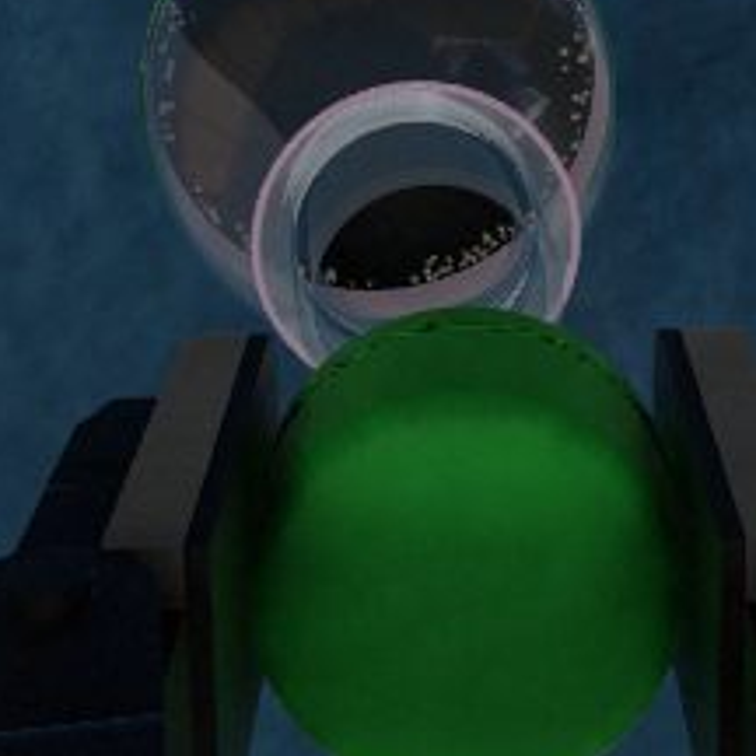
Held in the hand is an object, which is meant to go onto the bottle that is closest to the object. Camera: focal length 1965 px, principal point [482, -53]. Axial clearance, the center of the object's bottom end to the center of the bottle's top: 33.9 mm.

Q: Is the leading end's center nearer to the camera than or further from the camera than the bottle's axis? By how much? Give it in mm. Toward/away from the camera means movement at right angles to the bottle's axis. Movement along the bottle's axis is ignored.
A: 3.9 mm further
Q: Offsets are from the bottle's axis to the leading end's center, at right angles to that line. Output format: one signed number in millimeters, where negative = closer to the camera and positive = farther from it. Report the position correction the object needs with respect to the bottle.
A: -3.9
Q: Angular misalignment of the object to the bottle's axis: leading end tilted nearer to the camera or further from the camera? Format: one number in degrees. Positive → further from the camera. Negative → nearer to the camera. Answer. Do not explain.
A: 1
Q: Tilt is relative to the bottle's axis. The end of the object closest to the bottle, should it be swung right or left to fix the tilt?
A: It should be swung left.
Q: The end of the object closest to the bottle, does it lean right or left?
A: It leans right.
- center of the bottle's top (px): [430, 299]
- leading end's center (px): [467, 500]
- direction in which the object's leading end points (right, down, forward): [-0.01, -0.16, 0.99]
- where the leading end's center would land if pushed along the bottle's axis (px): [430, 341]
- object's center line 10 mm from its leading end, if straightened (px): [481, 561]
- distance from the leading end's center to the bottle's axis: 4.0 mm
